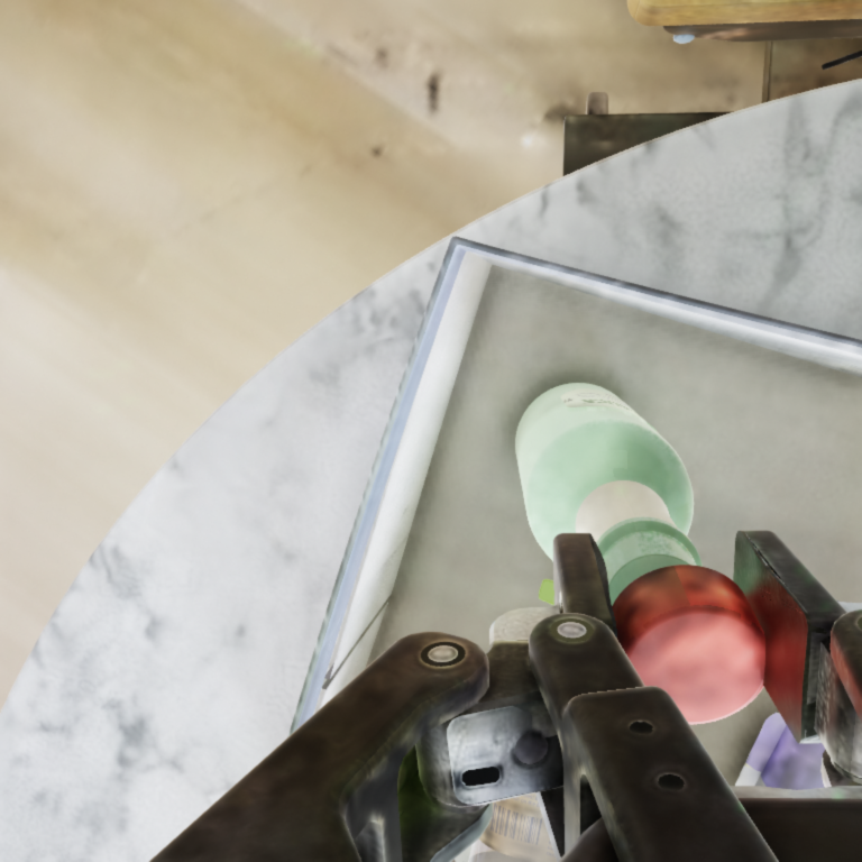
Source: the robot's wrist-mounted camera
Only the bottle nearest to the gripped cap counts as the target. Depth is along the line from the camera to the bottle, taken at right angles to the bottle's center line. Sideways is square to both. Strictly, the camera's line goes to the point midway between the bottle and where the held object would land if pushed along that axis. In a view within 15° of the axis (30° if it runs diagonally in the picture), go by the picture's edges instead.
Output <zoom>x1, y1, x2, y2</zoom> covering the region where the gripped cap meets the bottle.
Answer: <zoom>600, 520, 860, 780</zoom>
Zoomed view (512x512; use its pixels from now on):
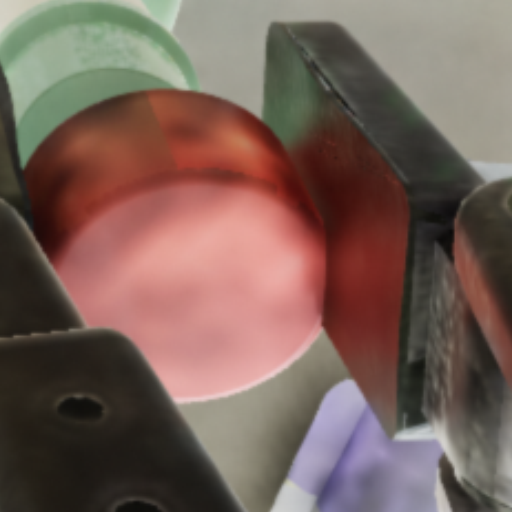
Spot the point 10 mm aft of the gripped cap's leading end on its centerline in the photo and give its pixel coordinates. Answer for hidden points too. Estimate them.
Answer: [180, 270]
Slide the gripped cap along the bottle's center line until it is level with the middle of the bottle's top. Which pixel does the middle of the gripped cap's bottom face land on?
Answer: [135, 161]
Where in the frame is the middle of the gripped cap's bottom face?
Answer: [154, 204]
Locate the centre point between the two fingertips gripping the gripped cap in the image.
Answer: [118, 113]
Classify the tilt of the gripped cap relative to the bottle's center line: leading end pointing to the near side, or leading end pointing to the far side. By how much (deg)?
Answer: Near side, 15°
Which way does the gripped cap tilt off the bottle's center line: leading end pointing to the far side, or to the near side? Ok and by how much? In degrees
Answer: Near side, 15°
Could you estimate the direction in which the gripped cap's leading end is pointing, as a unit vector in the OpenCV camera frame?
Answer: [0.03, -0.39, 0.92]
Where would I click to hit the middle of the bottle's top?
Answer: [113, 167]
